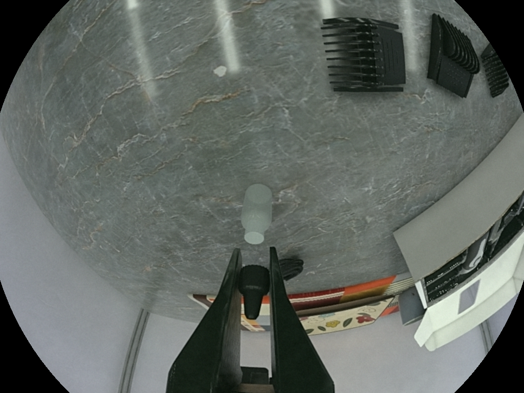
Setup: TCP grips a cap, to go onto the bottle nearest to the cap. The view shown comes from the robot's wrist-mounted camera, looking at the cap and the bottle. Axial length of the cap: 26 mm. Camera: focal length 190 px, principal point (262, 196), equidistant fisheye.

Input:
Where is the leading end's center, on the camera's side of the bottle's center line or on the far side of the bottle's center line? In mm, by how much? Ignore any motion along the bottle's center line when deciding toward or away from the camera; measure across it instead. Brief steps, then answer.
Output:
Leading end at (255, 271), bottle at (254, 238)
Gap along the axis ≈ 22.5 mm
Pushed straight on, it lands at (257, 238)
Its miss has a component of 0.2 px towards the camera
Scale that way ≈ 1.05 px/mm
Offset = 0.2 / 1.05 = 0.2 mm
Answer: 0.2 mm to the camera's side

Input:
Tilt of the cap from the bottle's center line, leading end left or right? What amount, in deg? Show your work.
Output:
Leading end at (255, 271)
20 mm back along its center line: (252, 307)
If it were straight, that would be at (252, 307)
The difference has a component of 0.3 px right
At about 2.18 px/mm, that's 0.3 / 2.18 = 0.1 mm
Its tail end leans asin(0.1 / 20) = 0° that way
Answer: 0°

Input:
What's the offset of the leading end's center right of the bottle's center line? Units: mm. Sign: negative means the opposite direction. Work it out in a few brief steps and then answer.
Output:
Leading end at (255, 271), bottle at (254, 238)
Gap along the axis ≈ 22.5 mm
Pushed straight on, it lands at (257, 238)
Its miss has a component of 3.7 px right
Scale that way ≈ 1.69 px/mm
Offset = 3.7 / 1.69 = 2.2 mm
Answer: 2.2
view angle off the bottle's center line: 51°
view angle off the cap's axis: 62°
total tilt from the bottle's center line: 1°
